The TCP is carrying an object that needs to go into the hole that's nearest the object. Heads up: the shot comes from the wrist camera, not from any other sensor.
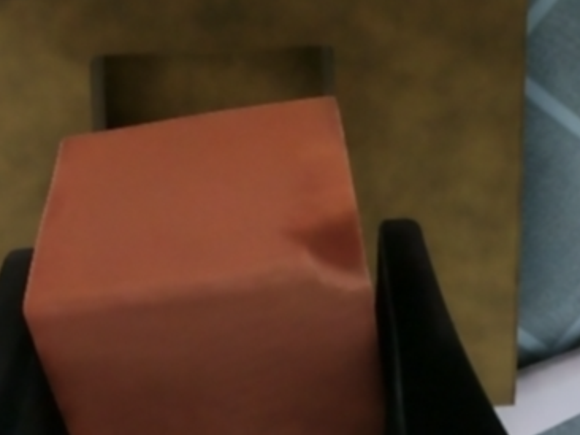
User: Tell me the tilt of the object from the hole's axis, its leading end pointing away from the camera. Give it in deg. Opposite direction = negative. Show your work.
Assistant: If it were straight, the object would be seen about 20° from end-on
It's seen about 35° from end-on
Its tail end leans 35 - 20 = 15° further from the camera, so its leading end points nearer to the camera
=> -15
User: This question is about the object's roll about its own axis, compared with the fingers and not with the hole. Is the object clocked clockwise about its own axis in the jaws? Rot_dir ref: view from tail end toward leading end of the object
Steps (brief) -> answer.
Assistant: Across its leading end, its midline runs from (85, 245) to (349, 207)
Square in the fingers, that would run from (82, 232) to (350, 220)
So it's rolled about 7° anticlockwise
=> no
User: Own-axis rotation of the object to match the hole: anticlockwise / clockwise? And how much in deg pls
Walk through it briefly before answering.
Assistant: Across its leading end, its midline runs from (85, 245) to (349, 207)
Matched to the hole, that would run from (82, 232) to (350, 219)
So it's rolled about 7° anticlockwise
=> clockwise, 7°
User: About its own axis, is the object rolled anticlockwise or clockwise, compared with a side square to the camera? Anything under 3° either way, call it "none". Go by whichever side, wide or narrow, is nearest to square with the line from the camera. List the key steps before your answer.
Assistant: Across its leading end, its midline runs from (85, 245) to (349, 207)
Square to the camera, that would run from (81, 226) to (350, 226)
So it's rolled about 10° anticlockwise
=> anticlockwise
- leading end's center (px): (217, 226)
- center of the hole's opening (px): (215, 167)
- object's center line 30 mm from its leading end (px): (216, 381)
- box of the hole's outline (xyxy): [82, 43, 339, 285]
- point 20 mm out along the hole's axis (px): (216, 209)
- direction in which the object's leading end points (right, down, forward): [-0.05, -0.54, 0.84]
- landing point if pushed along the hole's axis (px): (216, 168)
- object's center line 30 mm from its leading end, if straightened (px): (218, 320)
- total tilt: 15°
